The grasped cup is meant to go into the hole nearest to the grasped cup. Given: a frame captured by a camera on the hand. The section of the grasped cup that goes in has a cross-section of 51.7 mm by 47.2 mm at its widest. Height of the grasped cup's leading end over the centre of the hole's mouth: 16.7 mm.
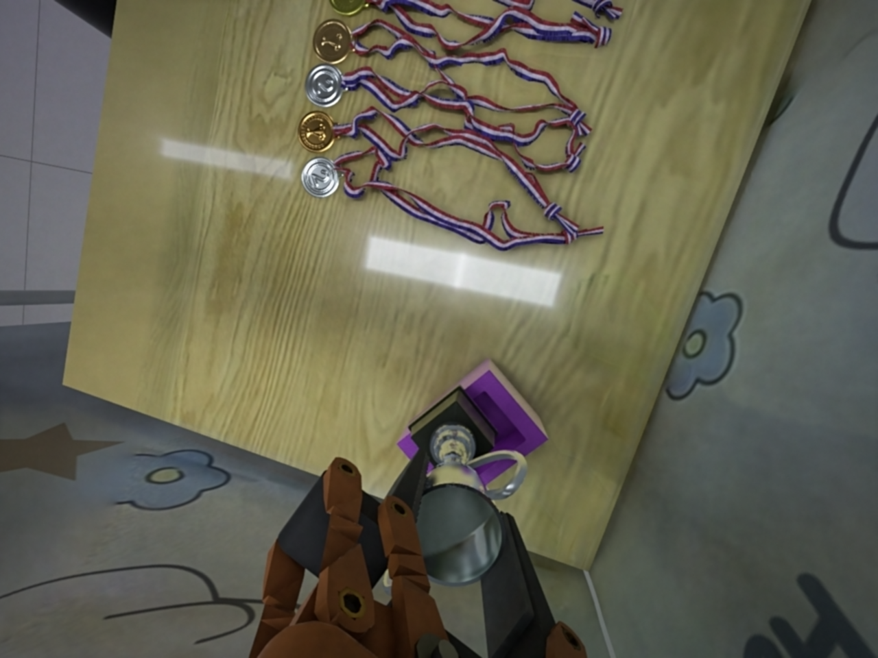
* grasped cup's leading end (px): (452, 427)
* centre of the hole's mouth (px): (478, 435)
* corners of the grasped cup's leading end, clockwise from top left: (408, 424), (459, 383), (498, 430), (446, 471)
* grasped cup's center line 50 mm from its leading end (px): (451, 450)
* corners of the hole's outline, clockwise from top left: (431, 431), (484, 390), (526, 439), (472, 480)
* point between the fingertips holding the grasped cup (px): (453, 499)
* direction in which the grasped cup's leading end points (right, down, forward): [0.06, -0.02, 1.00]
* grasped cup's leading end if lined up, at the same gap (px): (478, 444)
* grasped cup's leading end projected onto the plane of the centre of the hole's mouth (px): (454, 419)
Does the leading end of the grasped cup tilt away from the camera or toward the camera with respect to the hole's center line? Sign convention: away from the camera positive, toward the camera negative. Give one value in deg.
5.3
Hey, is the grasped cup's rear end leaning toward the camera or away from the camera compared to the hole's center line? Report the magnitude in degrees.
toward, 5.3 degrees
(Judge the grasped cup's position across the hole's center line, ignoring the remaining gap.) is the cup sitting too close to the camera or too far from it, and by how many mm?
too close to the camera, 10.1 mm
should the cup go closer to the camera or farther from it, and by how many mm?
farther from the camera, 10.1 mm
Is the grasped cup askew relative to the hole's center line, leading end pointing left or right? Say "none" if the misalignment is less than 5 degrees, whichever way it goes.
none
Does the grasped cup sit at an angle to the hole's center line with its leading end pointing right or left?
left
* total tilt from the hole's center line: 6.3 degrees
